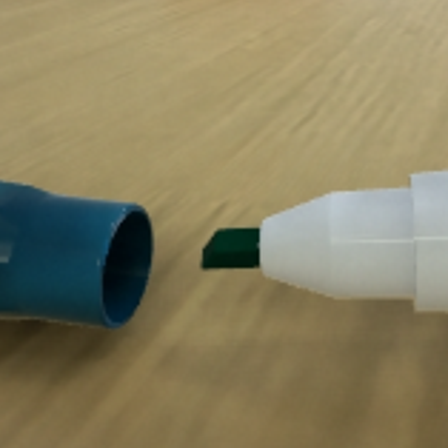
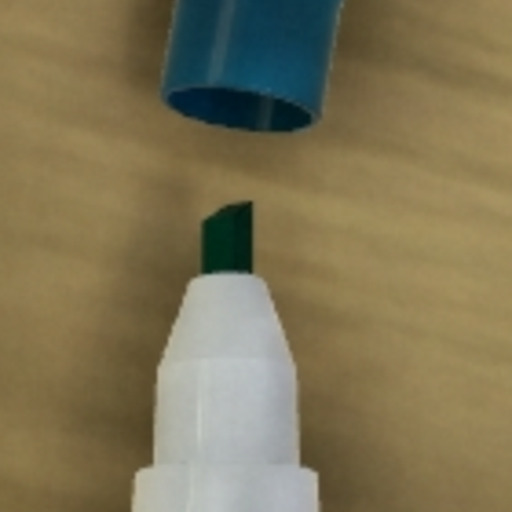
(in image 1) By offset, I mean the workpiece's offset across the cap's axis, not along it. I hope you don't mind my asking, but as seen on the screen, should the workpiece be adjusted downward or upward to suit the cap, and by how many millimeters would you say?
Downward, 2 mm

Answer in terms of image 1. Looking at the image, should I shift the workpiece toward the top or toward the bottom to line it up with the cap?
Shift it toward the bottom of the image.

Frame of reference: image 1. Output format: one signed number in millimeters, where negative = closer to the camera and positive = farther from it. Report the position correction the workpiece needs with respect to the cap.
1

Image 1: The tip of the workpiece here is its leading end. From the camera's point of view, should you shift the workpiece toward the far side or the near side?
The far side

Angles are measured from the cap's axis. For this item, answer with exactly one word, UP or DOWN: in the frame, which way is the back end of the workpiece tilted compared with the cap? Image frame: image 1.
UP

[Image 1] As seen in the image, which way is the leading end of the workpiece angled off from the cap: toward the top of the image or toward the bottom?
bottom

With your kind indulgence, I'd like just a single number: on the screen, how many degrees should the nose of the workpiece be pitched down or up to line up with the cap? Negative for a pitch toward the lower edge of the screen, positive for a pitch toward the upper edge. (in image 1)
+9°

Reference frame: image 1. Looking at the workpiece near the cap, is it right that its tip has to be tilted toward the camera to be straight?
No

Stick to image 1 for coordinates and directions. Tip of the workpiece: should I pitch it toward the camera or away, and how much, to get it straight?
Away, 4°

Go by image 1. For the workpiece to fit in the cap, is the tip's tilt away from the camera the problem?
No
